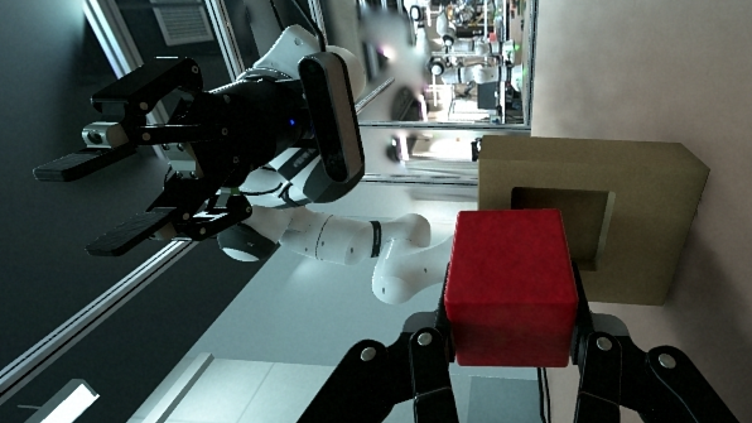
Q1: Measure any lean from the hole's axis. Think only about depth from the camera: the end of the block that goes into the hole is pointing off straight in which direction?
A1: Toward the camera
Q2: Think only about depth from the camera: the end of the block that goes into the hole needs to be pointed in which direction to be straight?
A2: Away from the camera
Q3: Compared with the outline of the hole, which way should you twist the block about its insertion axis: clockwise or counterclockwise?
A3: Twist it clockwise.
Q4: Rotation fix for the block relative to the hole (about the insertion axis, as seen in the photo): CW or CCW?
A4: CW
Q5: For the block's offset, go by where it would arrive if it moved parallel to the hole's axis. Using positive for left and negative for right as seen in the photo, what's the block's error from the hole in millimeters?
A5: +25 mm
